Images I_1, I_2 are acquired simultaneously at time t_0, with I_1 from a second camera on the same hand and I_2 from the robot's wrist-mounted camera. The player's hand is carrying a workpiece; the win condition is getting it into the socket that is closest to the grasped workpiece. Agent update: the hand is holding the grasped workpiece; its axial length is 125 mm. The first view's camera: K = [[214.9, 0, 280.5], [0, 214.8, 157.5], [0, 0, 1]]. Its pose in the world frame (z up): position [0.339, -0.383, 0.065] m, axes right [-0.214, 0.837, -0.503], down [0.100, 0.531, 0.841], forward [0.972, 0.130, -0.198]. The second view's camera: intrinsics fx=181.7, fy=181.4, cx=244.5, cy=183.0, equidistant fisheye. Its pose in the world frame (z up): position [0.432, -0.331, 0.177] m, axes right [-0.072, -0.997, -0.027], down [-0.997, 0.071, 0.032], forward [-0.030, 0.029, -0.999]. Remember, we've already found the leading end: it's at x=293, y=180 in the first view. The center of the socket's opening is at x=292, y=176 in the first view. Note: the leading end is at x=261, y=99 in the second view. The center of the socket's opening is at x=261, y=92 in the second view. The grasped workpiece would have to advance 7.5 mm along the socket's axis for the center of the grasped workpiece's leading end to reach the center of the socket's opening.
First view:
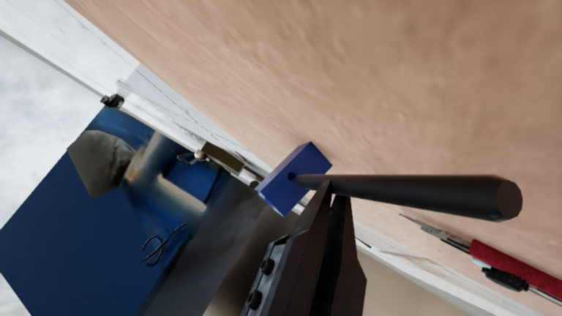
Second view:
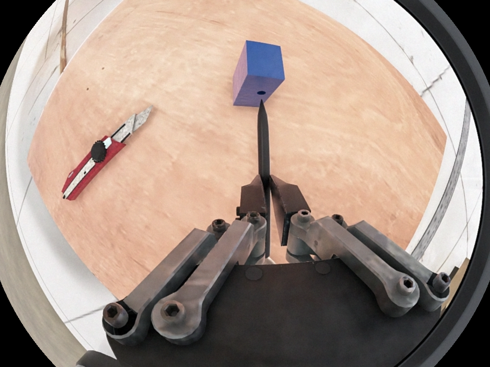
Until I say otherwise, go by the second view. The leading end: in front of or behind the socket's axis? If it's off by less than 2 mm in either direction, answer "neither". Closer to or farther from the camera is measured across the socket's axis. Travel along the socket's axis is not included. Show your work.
The second view: leading end at x=261, y=99, socket at x=261, y=92
The first view: leading end at x=293, y=180, socket at x=292, y=176
Let g be the gap along the axis, d the offset away from the second view's camera, and s the offset to the right in the second view
s ≈ -0.2 mm
In the second view it looks 5.3 mm out along the axis: 0.89 g + 0.45 d = 5.3
In the first view it looks 2.8 mm across the axis (down is positive): -0.91 d - 0.42 s = 2.8
Solving: g = 7.5 mm, d = -3.0 mm
Final answer: In front

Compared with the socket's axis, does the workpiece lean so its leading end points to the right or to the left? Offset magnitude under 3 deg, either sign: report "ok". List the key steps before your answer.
Leading end at x=261, y=99
50 mm back along its center line: x=263, y=161
If it were straight, that would be at x=264, y=161
The difference has a component of 0.5 px to the left
At about 1.34 px/mm, that's 0.5 / 1.34 = 0.4 mm
Its back end leans asin(0.4 / 50) = 0° that way
Final answer: ok

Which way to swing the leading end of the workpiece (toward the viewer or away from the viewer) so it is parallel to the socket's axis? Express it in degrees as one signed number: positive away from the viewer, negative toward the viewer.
0
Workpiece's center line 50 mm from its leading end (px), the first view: x=324, y=183
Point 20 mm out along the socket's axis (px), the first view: x=300, y=176
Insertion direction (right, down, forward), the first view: [-0.25, 0.08, 0.96]
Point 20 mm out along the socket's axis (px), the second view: x=262, y=115
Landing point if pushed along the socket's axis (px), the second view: x=261, y=91
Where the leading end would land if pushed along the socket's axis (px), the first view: x=290, y=180

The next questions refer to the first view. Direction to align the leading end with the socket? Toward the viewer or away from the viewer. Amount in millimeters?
Away, 1.1 mm
